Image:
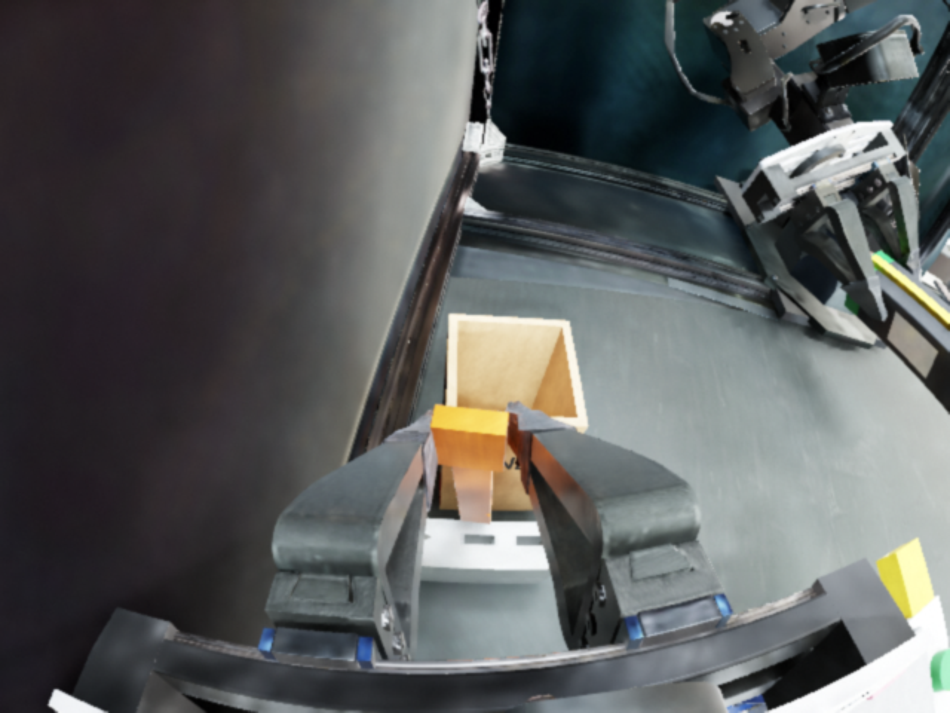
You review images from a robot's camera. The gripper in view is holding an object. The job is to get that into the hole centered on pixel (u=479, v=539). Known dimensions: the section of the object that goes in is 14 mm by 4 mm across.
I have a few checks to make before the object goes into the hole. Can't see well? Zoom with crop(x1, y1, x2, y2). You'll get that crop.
crop(400, 430, 550, 580)
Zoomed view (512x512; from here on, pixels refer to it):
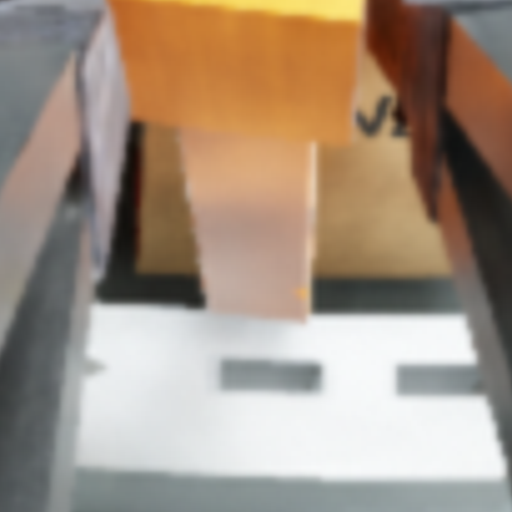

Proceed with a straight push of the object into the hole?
Not yet. Swing the object's rear end 6° right, pivoting on its lower end. Roll it 7° counterclockwise, as seen from its rear end. Move the object 5 mm right and 8 mm toward the camera. Then push it straight in.
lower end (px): [258, 305]
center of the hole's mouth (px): [271, 376]
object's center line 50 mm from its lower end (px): [250, 168]
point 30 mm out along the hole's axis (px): [296, 317]
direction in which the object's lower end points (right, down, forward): [0.02, 0.62, 0.78]

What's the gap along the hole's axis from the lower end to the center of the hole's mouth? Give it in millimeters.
Unclear at this size: probably 0 to 10 mm. A closer look would help.
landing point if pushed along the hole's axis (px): [256, 312]
